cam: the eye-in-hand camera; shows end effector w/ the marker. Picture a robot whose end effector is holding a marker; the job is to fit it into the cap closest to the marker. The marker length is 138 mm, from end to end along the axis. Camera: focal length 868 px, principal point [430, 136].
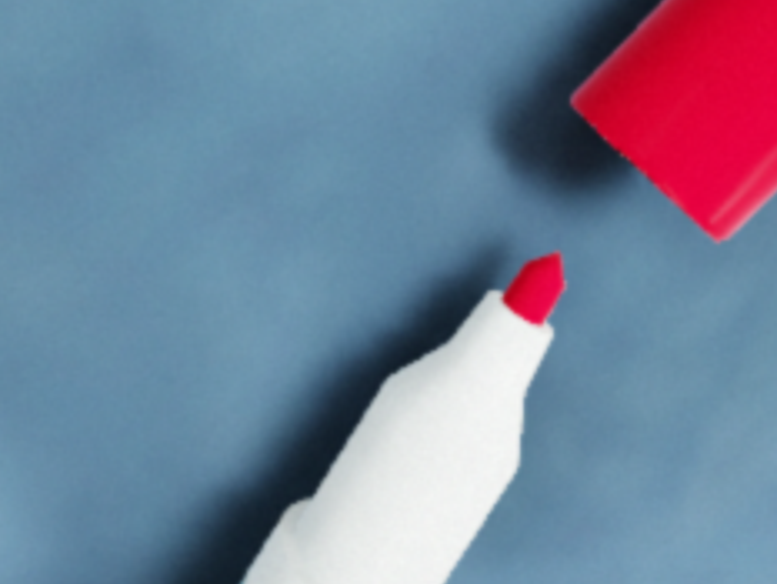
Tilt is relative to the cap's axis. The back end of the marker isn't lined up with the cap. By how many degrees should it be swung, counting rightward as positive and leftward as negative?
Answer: -12°
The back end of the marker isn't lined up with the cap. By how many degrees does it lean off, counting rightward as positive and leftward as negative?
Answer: +12°
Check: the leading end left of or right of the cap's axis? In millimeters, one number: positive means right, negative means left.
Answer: -0.2
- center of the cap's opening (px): [641, 171]
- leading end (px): [560, 251]
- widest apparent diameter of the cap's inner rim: 176 px
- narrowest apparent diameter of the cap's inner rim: 2 px
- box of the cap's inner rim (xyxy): [578, 112, 707, 232]
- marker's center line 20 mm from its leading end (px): [443, 435]
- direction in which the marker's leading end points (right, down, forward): [0.52, -0.85, -0.09]
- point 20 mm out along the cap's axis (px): [476, 338]
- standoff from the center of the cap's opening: 10.0 mm
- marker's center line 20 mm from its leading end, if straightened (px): [407, 404]
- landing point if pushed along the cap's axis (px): [640, 170]
